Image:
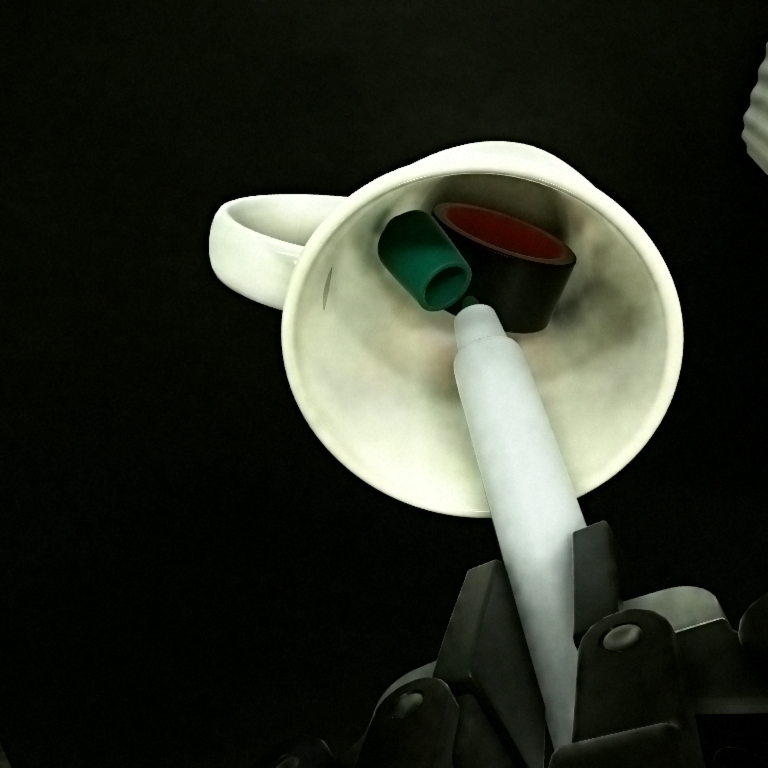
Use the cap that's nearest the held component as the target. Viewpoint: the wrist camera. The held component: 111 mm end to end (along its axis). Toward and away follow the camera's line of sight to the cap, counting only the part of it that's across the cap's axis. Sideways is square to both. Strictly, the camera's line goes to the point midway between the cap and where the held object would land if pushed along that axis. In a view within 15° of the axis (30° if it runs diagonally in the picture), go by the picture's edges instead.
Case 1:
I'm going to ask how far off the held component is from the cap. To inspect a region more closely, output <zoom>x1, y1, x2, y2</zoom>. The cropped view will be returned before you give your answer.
<zoom>380, 210, 630, 460</zoom>
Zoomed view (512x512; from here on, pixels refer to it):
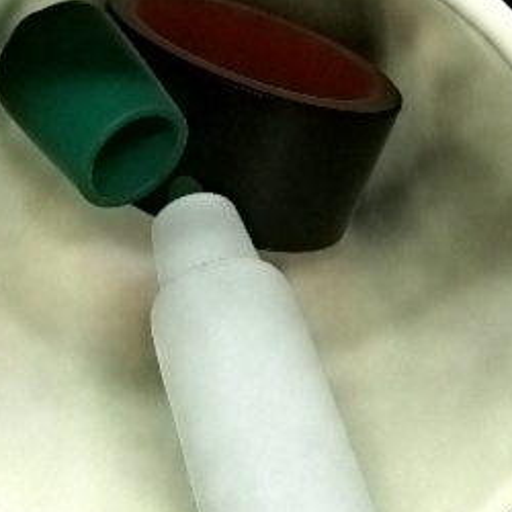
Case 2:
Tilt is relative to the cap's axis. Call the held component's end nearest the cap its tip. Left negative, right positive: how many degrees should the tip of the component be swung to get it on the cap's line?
-15°
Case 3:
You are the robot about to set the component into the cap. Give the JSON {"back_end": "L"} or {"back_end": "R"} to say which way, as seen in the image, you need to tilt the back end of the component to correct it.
{"back_end": "R"}
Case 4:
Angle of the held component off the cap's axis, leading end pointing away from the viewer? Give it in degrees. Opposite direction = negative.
10
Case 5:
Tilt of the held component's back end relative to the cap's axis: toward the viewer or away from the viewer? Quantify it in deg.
10 degrees toward
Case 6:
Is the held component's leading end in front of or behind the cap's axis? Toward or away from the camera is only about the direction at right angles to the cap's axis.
Behind
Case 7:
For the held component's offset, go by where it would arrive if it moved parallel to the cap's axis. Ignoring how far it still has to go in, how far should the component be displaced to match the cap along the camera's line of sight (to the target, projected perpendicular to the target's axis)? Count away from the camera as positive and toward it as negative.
-5.8 mm
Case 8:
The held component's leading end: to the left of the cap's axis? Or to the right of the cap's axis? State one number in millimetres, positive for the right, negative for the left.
2.7
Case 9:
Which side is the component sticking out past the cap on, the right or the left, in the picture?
right
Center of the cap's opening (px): [135, 159]
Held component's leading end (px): [181, 183]
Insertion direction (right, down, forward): [-0.43, -0.71, 0.56]
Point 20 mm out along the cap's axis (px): [216, 263]
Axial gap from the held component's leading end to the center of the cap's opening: 3.4 mm
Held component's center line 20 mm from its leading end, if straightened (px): [264, 288]
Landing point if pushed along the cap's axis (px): [168, 167]
